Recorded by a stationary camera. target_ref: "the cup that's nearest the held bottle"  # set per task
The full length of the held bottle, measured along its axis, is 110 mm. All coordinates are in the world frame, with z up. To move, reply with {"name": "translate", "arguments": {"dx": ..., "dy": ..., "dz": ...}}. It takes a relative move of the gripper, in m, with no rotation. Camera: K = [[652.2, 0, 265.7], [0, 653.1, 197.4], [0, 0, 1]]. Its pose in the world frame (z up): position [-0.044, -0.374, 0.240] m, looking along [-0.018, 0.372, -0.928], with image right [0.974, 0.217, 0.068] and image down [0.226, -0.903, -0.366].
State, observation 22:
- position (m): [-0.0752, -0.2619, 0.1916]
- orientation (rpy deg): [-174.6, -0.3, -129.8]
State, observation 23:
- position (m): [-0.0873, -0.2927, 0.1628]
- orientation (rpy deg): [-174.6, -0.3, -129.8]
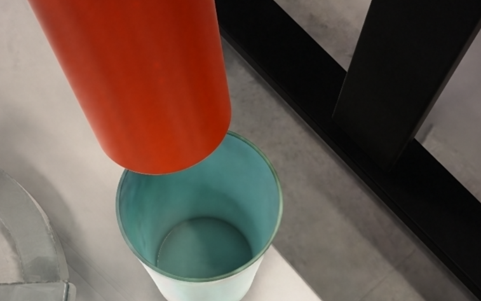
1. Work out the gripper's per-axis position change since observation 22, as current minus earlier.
[-0.0121, -0.0308, -0.0288]
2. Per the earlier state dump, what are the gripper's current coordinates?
[-0.0873, -0.2927, 0.1628]
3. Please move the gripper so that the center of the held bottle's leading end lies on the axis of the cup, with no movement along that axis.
{"name": "translate", "arguments": {"dx": 0.0109, "dy": -0.0090, "dz": 0.0000}}
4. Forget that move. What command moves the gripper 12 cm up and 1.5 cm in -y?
{"name": "translate", "arguments": {"dx": 0.0000, "dy": -0.0150, "dz": 0.1200}}
